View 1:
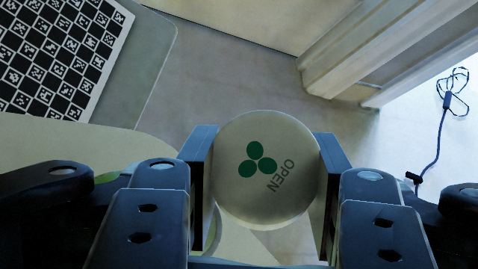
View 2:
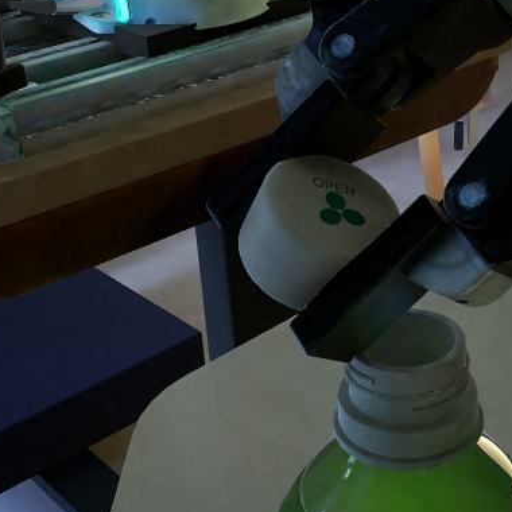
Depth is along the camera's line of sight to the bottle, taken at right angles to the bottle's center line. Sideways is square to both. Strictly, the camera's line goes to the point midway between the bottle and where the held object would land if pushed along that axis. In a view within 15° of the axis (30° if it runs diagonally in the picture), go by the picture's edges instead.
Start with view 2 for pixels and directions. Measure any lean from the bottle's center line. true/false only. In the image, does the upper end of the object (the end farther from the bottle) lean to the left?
false
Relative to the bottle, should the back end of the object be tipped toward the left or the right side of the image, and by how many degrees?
Toward the left side, 24 degrees
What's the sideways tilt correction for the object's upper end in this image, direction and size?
Left, 24°
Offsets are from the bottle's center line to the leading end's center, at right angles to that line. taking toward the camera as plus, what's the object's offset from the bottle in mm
-5.4 mm
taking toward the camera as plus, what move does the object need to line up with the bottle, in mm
+5.4 mm
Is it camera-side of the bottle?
No.
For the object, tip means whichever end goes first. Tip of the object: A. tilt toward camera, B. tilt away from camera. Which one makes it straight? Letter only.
A
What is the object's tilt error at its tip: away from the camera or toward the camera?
The tip is off by 18° away from the camera.
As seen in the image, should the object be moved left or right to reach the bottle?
Right
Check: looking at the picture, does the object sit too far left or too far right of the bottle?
Too far left
